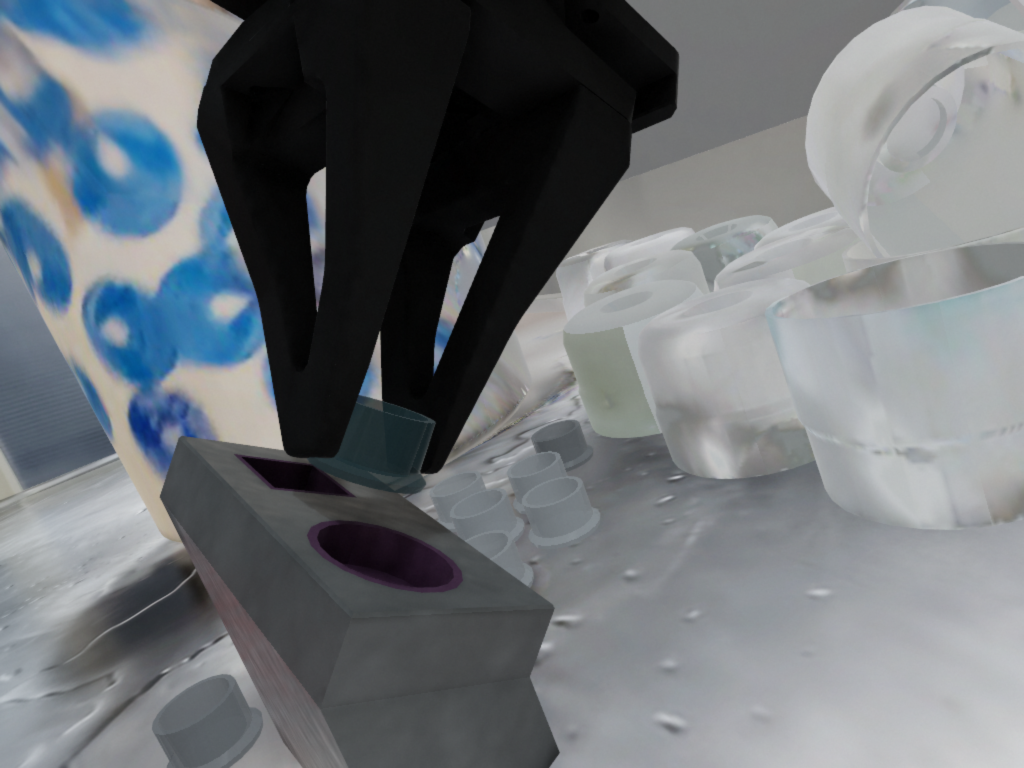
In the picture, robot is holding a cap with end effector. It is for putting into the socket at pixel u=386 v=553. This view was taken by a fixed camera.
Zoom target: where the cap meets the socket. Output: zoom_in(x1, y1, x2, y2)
zoom_in(170, 330, 500, 660)
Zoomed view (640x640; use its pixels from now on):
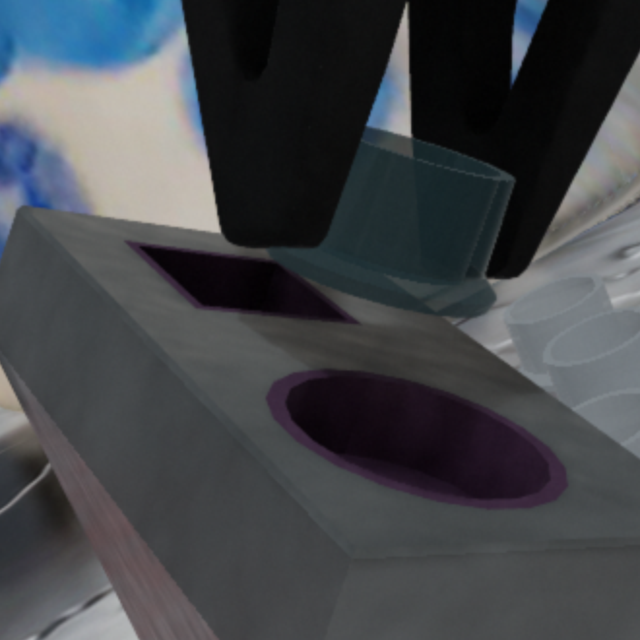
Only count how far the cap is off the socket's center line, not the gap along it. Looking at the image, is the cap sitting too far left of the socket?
Yes
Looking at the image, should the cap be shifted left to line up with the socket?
No
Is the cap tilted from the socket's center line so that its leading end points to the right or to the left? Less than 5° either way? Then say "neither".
neither
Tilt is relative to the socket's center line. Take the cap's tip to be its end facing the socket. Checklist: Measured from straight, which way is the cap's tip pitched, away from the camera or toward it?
The tip is pitched 3° toward the camera.
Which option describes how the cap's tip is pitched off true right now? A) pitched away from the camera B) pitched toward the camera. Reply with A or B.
B
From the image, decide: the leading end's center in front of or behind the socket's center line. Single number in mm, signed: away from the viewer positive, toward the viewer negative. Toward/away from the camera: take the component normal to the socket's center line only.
13
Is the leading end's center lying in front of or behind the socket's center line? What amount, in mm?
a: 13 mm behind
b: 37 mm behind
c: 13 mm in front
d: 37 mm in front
a
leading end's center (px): (379, 277)
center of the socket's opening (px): (420, 433)
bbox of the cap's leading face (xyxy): [261, 239, 492, 319]
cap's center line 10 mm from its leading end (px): (410, 179)
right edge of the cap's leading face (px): (493, 311)
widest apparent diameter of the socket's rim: 273 px
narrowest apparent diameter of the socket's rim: 95 px
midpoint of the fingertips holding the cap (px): (376, 263)
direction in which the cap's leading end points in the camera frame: [-0.31, 0.95, 0.01]
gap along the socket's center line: 9 mm
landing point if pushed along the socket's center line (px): (350, 362)
